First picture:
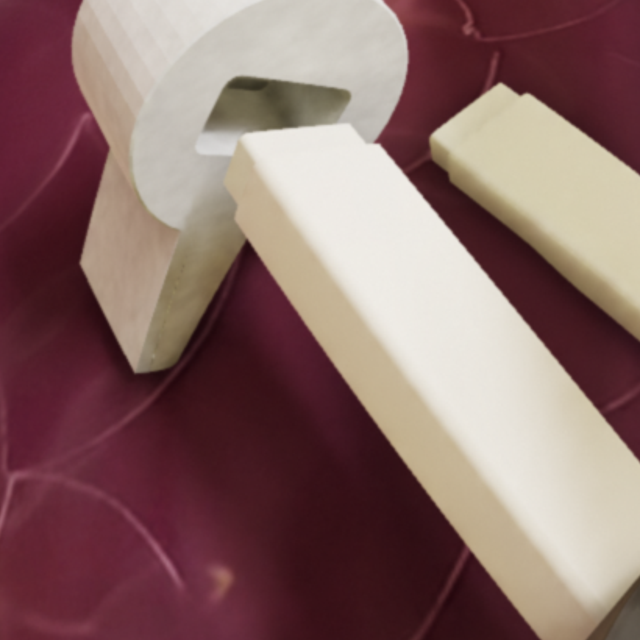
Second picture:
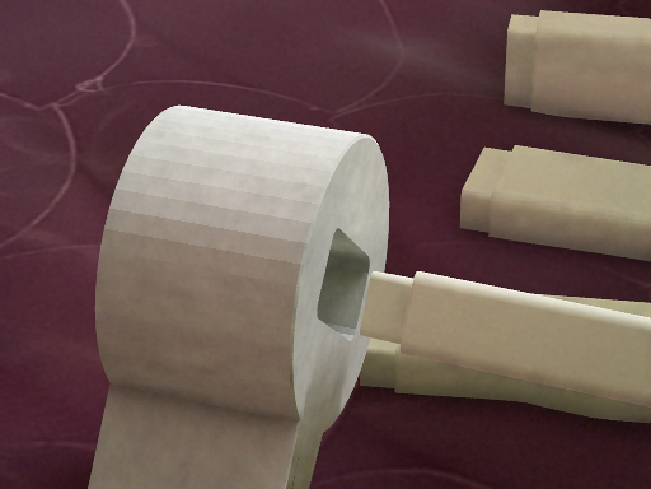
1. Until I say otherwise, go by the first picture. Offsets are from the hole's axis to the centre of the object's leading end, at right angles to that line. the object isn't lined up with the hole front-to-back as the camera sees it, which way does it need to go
forward, toward the camera
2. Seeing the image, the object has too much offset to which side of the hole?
The left
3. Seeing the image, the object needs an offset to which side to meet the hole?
The right
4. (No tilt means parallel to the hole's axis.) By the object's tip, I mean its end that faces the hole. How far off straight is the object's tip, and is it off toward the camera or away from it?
2°, toward the camera
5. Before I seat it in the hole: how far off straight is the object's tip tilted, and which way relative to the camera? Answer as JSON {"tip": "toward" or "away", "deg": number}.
{"tip": "toward", "deg": 2}
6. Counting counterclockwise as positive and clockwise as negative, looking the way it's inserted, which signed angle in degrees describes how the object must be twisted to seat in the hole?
-9°
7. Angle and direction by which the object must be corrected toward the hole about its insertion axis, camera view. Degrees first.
9° clockwise
